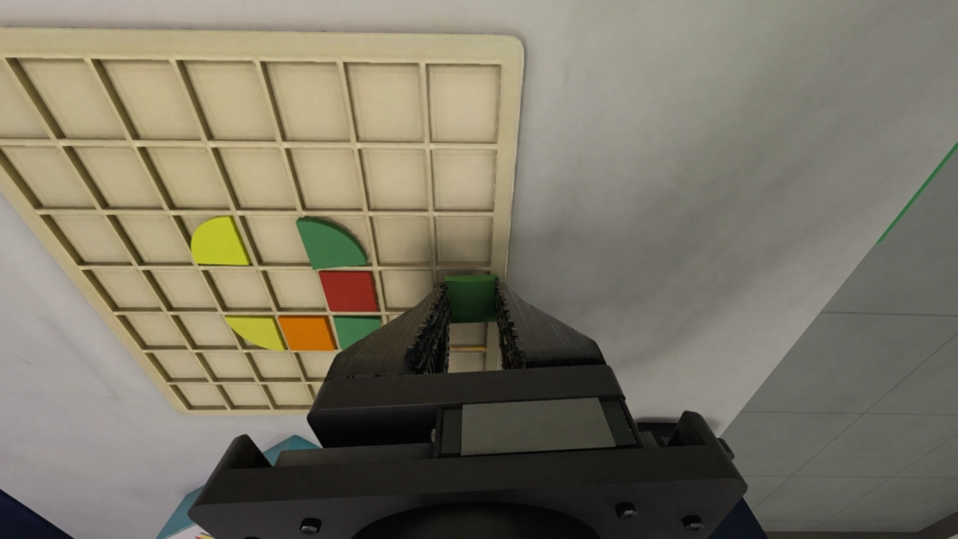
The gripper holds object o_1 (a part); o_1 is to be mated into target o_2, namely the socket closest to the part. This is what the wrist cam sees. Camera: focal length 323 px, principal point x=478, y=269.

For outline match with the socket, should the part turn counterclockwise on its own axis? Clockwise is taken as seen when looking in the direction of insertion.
no
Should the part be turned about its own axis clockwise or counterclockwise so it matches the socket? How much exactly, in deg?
clockwise, 2 degrees
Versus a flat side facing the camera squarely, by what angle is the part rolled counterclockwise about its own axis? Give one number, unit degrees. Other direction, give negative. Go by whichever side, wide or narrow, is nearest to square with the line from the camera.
1
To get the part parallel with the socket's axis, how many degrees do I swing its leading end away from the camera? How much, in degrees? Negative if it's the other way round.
-1
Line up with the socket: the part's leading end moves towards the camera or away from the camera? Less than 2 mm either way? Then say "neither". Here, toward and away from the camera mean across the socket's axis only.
away
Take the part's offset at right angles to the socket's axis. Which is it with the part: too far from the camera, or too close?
Too close to the camera, 5.6 mm.
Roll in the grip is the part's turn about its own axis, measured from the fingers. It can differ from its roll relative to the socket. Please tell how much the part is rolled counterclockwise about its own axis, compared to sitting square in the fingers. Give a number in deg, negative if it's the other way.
-2
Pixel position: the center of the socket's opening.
x=463, y=292
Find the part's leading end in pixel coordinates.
x=472, y=296
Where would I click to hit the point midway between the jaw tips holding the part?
x=472, y=292
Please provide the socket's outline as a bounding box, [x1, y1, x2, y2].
[436, 270, 490, 312]
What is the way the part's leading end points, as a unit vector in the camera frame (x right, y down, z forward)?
[-0.02, -0.53, 0.85]
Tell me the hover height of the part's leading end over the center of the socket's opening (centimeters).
1.09 cm
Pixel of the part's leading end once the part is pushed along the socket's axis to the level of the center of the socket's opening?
x=472, y=284
